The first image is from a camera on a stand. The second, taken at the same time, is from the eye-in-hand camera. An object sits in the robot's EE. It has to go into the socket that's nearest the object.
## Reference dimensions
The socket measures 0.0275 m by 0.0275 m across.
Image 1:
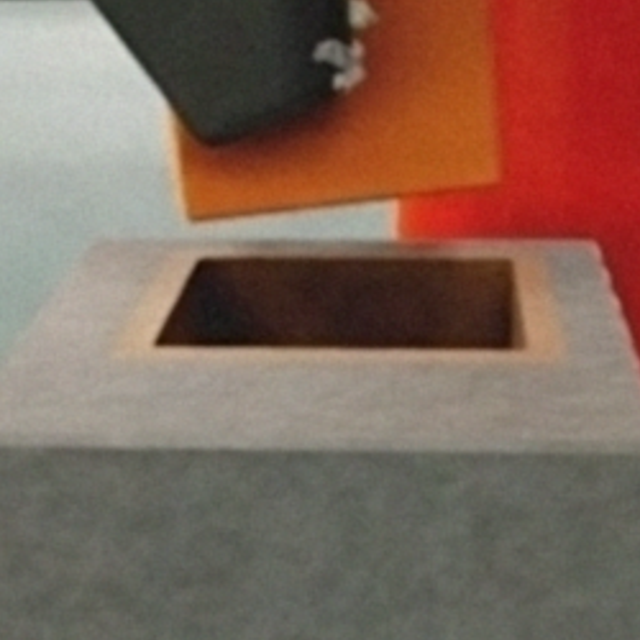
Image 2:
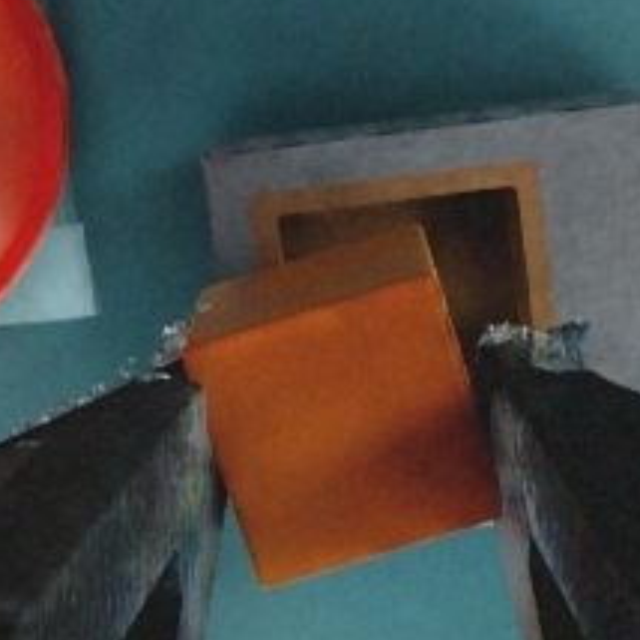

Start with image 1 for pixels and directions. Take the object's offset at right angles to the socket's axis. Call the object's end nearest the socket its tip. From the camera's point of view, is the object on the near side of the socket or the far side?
The far side.

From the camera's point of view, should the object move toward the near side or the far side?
Toward the near side.

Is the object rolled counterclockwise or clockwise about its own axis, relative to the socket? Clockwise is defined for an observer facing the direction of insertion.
counterclockwise

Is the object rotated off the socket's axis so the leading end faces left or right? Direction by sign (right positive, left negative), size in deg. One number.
5

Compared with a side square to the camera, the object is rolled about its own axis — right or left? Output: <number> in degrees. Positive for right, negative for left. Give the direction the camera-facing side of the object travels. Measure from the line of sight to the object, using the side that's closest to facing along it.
6

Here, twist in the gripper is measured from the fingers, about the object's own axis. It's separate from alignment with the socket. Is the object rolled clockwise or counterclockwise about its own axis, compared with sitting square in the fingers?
counterclockwise

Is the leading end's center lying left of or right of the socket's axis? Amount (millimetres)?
left, 1.5 mm

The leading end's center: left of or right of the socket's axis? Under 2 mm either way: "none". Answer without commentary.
none

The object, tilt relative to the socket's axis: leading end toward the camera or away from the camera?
toward

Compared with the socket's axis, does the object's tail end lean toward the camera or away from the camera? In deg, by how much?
away, 2°
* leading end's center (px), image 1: [327, 182]
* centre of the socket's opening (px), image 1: [347, 299]
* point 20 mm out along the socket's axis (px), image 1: [345, 46]
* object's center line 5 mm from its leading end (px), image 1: [321, 121]
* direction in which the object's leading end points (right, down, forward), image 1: [0.10, 0.96, 0.27]
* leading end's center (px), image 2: [344, 361]
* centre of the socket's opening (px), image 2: [409, 322]
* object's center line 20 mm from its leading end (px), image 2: [345, 418]
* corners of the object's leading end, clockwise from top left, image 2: [200, 288], [419, 220], [486, 433], [270, 498]
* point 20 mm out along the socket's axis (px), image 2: [422, 354]
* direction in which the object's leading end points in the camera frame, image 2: [0.01, -0.16, 0.99]
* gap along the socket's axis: 7.9 mm
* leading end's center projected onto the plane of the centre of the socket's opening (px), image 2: [342, 348]
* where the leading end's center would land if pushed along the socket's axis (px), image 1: [328, 274]

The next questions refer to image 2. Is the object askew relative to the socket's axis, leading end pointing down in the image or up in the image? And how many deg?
up, 5°

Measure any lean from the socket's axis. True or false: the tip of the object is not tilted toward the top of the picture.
False
